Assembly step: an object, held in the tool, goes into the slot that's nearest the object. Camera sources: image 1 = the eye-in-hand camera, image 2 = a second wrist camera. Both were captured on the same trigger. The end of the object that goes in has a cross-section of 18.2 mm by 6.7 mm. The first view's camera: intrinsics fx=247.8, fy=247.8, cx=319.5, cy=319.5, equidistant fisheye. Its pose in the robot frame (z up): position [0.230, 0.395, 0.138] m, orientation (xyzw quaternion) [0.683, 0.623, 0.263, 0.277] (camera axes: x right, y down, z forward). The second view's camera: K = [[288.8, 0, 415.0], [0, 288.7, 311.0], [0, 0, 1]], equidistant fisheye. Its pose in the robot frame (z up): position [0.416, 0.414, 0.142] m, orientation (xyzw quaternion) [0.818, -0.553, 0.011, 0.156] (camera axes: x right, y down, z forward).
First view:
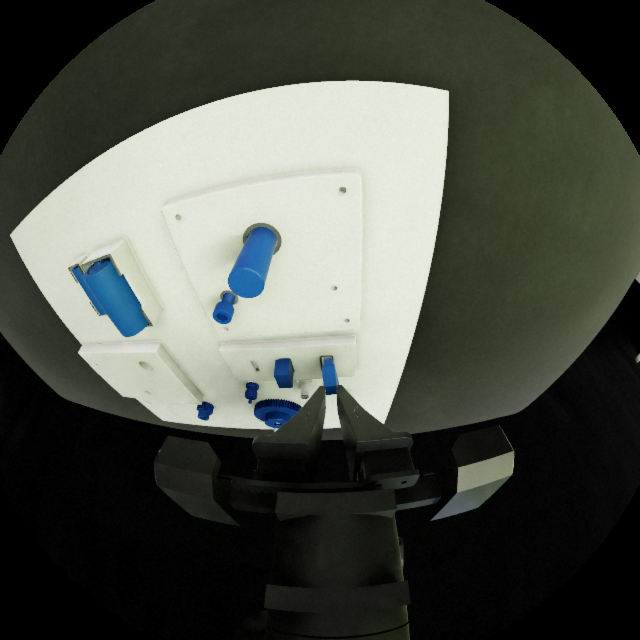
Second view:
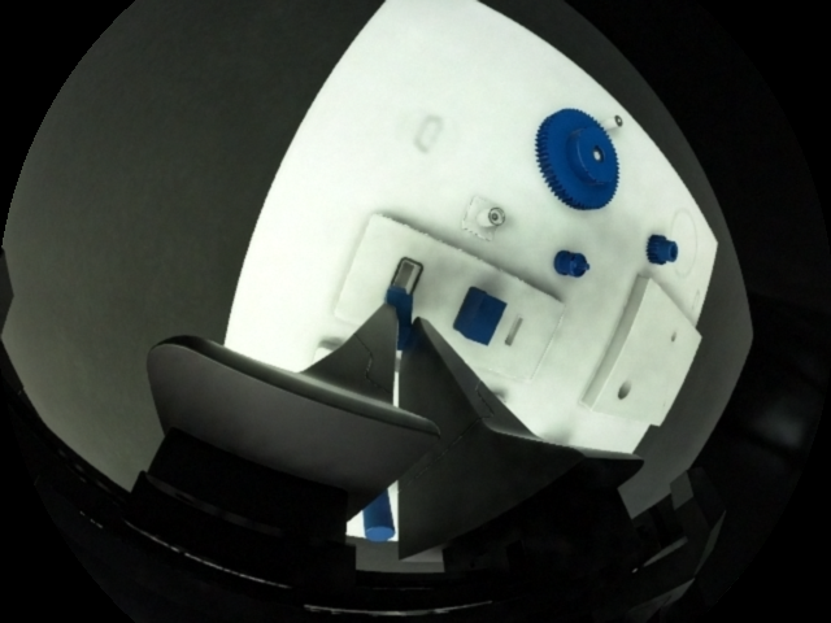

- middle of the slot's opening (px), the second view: (403, 284)
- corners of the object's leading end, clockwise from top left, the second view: (390, 284), (405, 288), (394, 326), (378, 323)
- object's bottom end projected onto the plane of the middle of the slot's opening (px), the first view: (329, 356)
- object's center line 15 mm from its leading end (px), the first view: (330, 379)
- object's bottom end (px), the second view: (392, 306)
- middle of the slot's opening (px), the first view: (327, 363)
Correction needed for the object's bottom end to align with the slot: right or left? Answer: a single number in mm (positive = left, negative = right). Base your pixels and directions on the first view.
2.5
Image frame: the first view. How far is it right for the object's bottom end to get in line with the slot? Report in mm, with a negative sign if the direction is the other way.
-2.5
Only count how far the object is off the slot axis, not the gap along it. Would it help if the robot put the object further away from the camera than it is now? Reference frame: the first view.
Yes
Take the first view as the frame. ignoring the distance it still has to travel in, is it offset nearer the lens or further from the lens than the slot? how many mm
nearer the lens, 9.7 mm
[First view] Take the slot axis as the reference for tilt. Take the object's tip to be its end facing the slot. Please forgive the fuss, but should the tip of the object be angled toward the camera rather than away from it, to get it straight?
Yes
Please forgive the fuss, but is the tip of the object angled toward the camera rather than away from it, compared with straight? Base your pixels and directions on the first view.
No
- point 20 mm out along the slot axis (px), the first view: (327, 383)
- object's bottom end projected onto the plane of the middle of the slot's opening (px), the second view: (389, 301)
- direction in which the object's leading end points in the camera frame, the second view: [-0.10, -0.42, 0.90]
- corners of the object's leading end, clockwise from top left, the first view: (323, 358), (332, 357), (336, 373), (328, 374)
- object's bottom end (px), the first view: (330, 366)
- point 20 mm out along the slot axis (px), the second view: (411, 291)
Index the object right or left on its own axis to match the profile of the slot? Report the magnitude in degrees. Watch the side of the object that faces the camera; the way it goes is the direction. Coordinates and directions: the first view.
7 deg right
